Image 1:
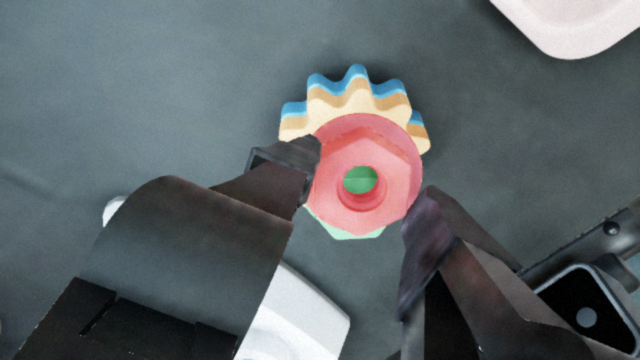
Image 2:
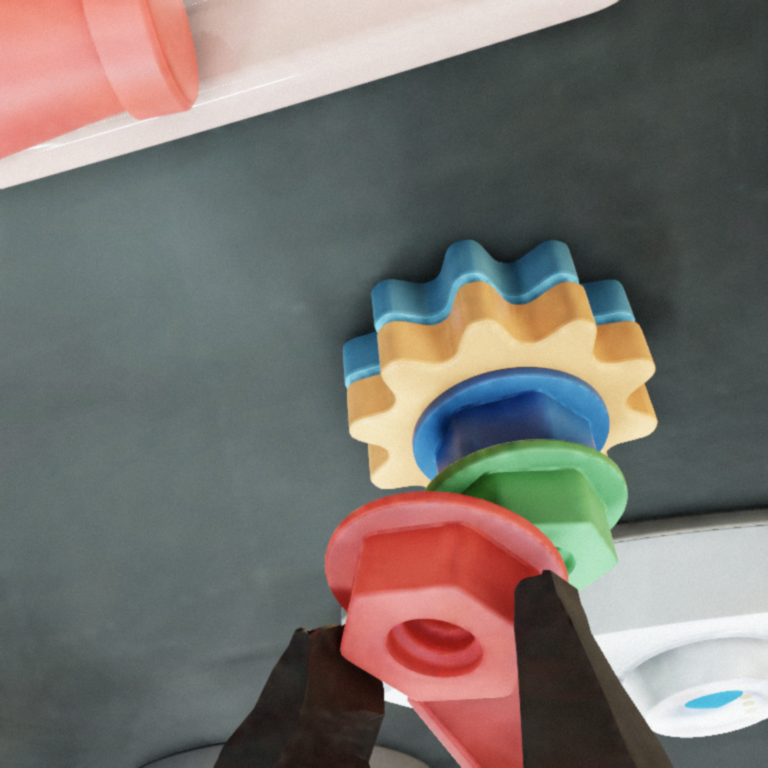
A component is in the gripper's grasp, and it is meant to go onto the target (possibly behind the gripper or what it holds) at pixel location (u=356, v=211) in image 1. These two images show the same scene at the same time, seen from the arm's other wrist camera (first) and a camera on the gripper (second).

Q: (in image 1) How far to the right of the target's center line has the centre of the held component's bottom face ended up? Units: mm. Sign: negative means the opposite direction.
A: +2.3
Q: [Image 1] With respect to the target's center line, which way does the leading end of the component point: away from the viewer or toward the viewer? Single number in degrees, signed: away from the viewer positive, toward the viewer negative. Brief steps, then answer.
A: If it were straight, the component would be seen about 36° from end-on
It's seen about 19° from end-on
Its rear end leans 36 - 19 = 17° toward the viewer, so its leading end points away from the viewer
Answer: +17
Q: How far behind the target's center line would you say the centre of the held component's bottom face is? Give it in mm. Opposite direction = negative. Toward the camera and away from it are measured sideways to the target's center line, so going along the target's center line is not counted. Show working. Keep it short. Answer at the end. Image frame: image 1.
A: Image 1: leading end at x=359, y=173, target at x=356, y=211
Image 2: leading end at x=445, y=573, target at x=535, y=569
Let g be the gap along the axis, d the offset away from image 1's camera, and s the offset to the right in image 1
s ≈ 2.3 mm
In image 1 it looks -10.5 mm out along the axis: 0.64 g + 0.77 d - 0.01 s = -10.5
In image 2 it looks -12.5 mm across the axis (right is positive): 0.76 d + 0.65 s = -12.5
Solving: g = 5.8 mm, d = -18.4 mm
Answer: -18.4
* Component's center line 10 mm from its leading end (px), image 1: x=361, y=185
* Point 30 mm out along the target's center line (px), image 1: x=364, y=284
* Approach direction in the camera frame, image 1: [-0.01, -0.59, 0.81]
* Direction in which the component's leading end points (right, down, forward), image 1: [0.02, -0.34, 0.94]
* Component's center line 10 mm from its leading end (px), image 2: x=436, y=632
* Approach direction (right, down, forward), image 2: [-0.08, -0.74, 0.67]
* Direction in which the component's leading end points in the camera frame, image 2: [0.17, -0.63, 0.75]
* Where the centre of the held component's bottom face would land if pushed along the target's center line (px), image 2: x=440, y=539
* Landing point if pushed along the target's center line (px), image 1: x=357, y=161
